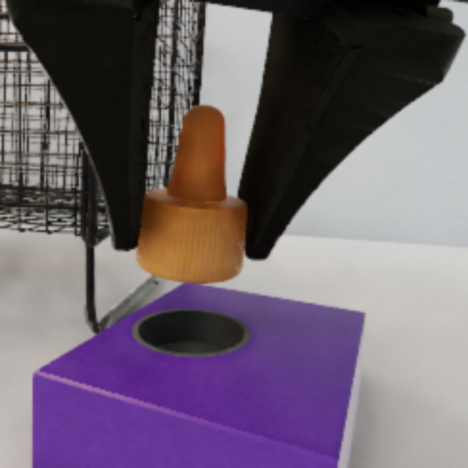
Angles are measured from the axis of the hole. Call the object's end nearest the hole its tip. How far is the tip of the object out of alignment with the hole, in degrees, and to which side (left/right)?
3.5 degrees, left
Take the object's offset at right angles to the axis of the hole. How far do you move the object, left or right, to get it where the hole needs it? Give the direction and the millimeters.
1.6 mm right
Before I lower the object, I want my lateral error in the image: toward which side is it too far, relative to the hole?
The left.
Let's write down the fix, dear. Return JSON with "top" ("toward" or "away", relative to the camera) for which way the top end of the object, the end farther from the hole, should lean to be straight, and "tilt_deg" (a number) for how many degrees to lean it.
{"top": "away", "tilt_deg": 4.9}
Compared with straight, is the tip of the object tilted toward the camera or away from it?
The tip is tilted 4.9° away from the camera.
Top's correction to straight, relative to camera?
4.9° away from the camera.
